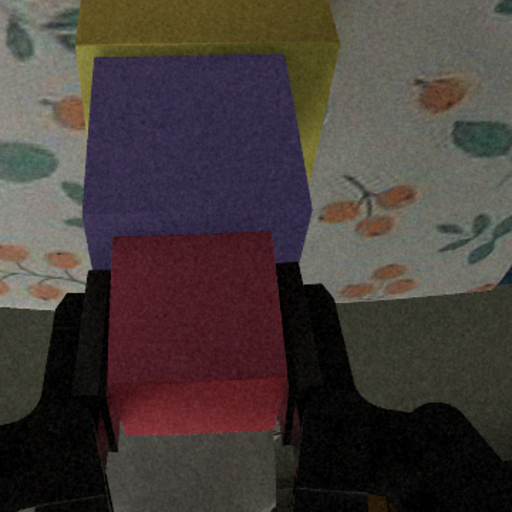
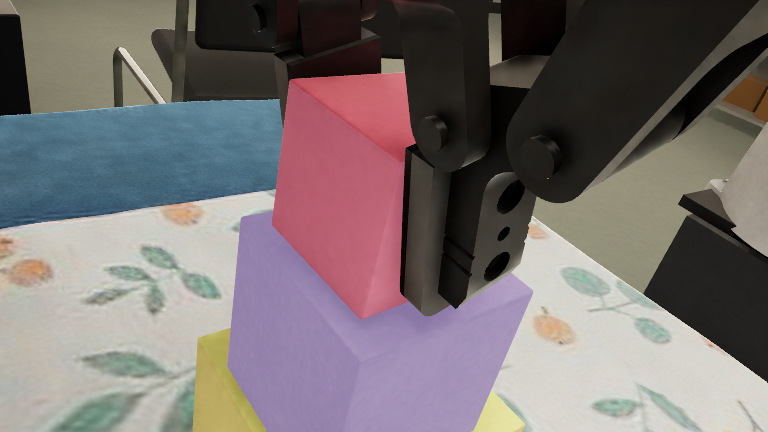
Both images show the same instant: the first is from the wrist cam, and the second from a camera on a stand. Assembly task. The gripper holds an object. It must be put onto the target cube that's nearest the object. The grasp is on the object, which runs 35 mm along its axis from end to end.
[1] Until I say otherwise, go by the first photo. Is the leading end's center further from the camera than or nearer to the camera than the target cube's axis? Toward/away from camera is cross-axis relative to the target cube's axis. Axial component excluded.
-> Nearer
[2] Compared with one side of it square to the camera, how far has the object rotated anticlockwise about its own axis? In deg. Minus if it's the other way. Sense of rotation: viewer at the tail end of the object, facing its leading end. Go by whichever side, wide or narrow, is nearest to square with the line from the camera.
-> 0
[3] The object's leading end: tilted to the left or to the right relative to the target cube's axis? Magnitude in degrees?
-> 0 degrees
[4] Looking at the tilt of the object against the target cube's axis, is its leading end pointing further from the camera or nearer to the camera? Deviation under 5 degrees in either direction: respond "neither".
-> neither
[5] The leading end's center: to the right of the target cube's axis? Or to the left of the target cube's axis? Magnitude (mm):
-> Left, 0.6 mm
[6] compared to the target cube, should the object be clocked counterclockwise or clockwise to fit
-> clockwise
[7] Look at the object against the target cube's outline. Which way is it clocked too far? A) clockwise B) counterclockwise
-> B
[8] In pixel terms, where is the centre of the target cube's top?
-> (196, 272)
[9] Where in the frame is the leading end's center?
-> (193, 272)
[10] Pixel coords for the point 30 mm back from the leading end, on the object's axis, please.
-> (198, 391)
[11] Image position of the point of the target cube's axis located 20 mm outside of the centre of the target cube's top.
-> (199, 347)
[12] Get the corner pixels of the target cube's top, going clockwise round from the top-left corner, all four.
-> (80, 215), (314, 209), (287, 314), (100, 319)
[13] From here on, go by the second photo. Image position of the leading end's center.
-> (376, 249)
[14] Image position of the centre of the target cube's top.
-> (386, 253)
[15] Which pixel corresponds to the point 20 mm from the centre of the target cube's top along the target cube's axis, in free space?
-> (405, 178)
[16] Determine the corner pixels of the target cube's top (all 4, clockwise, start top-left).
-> (238, 215), (404, 184), (536, 291), (359, 361)
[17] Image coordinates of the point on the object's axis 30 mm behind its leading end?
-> (405, 128)
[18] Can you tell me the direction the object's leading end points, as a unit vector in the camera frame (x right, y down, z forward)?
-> [-0.20, 0.83, 0.52]
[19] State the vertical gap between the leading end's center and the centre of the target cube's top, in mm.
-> 2.6 mm
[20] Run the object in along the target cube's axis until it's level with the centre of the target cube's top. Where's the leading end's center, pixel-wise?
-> (373, 259)
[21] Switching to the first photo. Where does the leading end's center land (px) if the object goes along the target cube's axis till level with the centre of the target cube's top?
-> (193, 263)
